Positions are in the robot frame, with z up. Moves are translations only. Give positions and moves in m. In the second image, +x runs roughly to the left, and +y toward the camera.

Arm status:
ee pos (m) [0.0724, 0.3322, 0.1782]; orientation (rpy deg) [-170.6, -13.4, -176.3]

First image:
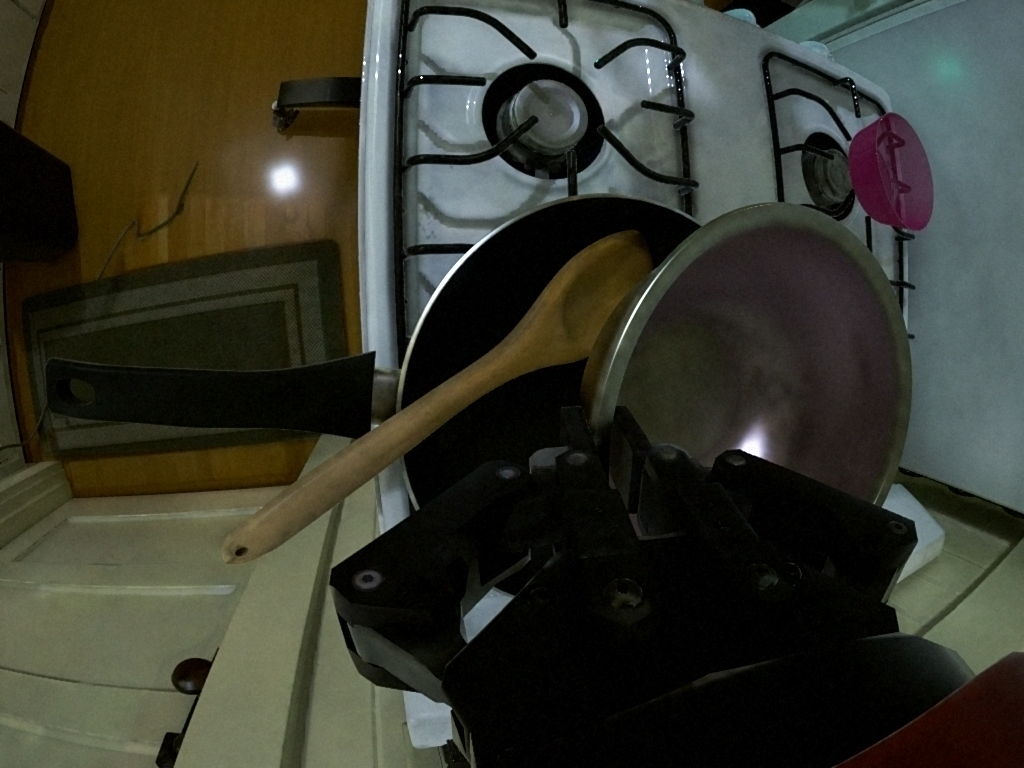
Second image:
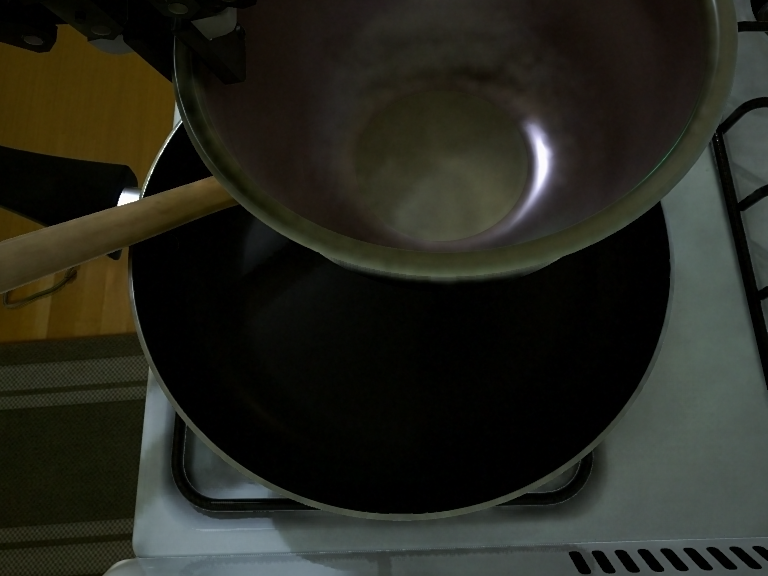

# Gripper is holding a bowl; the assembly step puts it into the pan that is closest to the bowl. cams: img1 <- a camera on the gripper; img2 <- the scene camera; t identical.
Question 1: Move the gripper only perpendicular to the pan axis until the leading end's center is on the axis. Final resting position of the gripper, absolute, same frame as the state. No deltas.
[0.0893, 0.3519, 0.1782]

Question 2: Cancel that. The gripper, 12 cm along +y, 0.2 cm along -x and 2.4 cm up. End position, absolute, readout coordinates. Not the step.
[0.0704, 0.4522, 0.2022]
